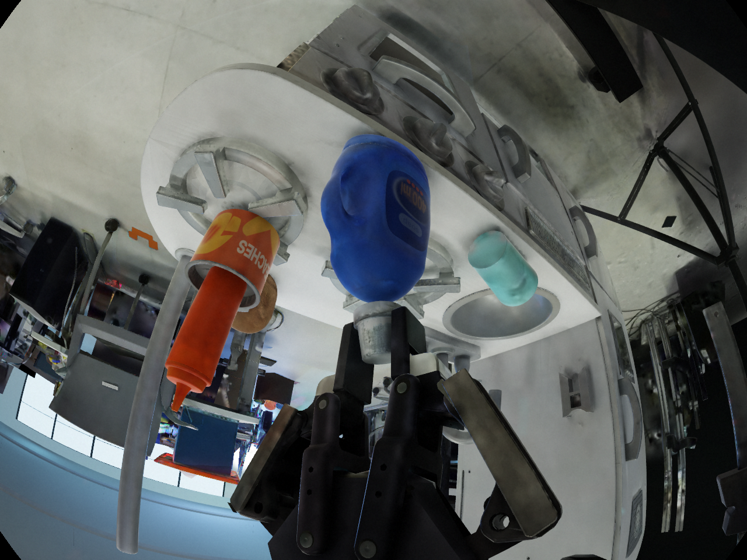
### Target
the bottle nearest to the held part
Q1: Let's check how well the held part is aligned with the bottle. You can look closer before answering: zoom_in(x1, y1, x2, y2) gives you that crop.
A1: zoom_in(320, 270, 440, 390)
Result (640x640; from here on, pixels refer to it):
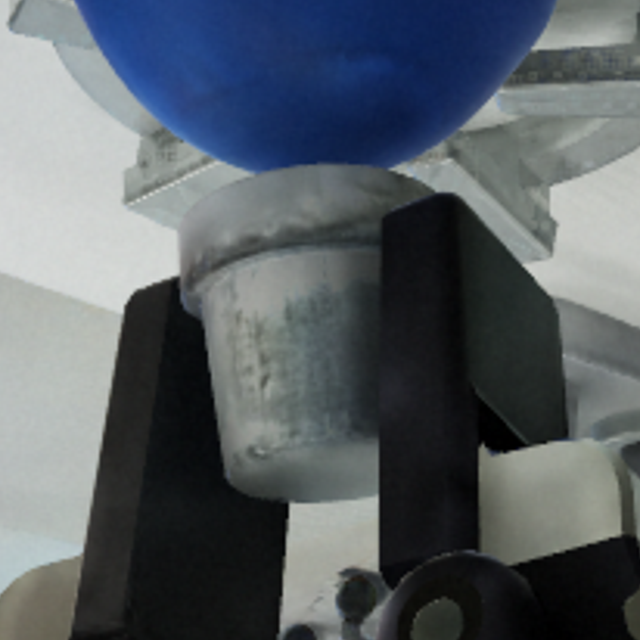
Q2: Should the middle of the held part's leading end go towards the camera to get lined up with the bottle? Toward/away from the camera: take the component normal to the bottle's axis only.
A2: yes
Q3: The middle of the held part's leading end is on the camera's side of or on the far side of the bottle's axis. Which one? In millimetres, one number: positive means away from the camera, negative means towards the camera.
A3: 2.9
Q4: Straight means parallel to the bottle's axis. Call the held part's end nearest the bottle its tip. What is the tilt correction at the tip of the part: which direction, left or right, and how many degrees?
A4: Right, 9°
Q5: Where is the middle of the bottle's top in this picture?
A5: [267, 140]
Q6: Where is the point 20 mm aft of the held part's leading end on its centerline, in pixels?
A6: [330, 427]
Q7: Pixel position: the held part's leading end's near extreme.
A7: [321, 161]
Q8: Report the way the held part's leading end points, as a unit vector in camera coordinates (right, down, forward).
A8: [-0.07, -0.85, 0.53]
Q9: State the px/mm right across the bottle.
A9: 10.6
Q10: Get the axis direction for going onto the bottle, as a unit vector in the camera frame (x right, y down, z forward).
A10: [0.08, -0.84, 0.53]
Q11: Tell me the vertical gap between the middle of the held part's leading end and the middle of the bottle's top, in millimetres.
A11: 7.0 mm
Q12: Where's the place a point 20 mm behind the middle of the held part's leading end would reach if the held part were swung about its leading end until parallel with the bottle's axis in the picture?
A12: [295, 426]
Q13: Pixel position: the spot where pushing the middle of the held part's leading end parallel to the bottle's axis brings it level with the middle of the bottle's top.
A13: [318, 160]
